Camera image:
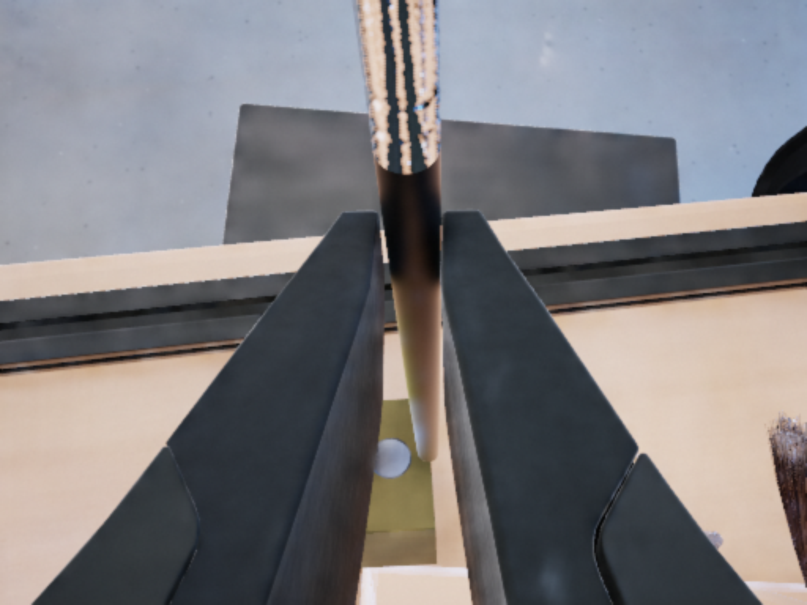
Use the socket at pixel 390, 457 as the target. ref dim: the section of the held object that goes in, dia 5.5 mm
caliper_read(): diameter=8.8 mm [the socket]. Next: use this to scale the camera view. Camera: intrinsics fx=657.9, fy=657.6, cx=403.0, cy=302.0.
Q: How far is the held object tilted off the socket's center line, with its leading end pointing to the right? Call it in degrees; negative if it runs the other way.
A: 1

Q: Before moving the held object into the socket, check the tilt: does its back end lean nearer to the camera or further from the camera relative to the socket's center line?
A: Nearer

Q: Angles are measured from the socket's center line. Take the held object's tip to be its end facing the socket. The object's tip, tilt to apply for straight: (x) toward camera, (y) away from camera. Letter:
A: x
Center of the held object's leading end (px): x=428, y=452
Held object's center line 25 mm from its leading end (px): x=426, y=419
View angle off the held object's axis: 14°
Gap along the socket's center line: 2.1 mm
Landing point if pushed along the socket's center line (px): x=428, y=455
